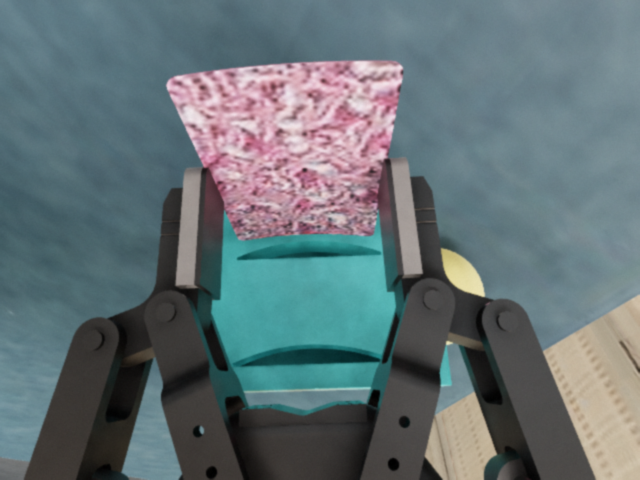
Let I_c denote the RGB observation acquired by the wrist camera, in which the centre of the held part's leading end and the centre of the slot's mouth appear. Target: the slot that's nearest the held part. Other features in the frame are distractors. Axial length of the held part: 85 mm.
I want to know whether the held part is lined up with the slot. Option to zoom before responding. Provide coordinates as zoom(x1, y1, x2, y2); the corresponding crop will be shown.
zoom(140, 20, 440, 320)
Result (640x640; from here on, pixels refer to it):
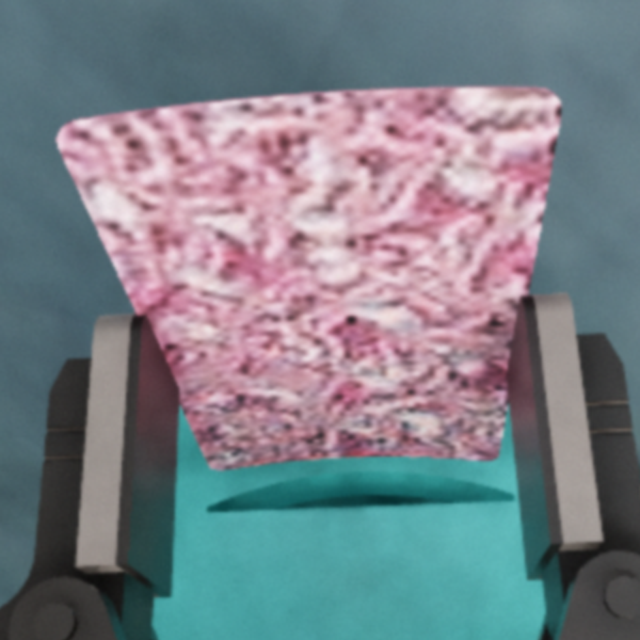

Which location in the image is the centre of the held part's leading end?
(354, 461)

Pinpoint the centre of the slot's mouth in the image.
(360, 489)

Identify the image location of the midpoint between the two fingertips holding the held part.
(338, 353)

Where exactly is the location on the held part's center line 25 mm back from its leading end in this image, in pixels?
(345, 393)

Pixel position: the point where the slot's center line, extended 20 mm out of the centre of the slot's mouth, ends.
(353, 450)

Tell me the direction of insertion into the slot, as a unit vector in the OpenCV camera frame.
[0.03, 0.36, 0.93]

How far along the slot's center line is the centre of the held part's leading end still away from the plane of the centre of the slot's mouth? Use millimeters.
3 mm

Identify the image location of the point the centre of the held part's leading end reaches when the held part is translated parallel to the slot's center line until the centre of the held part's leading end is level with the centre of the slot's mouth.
(355, 467)

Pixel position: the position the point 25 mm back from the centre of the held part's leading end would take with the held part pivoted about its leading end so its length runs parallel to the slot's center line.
(345, 406)

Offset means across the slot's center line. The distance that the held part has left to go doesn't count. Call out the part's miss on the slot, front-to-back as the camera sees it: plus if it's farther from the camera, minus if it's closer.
+5 mm

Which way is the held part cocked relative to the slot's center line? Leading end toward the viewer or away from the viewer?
Toward

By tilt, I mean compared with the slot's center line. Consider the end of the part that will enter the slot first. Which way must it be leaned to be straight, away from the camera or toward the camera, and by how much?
Away from the camera, 5.6°
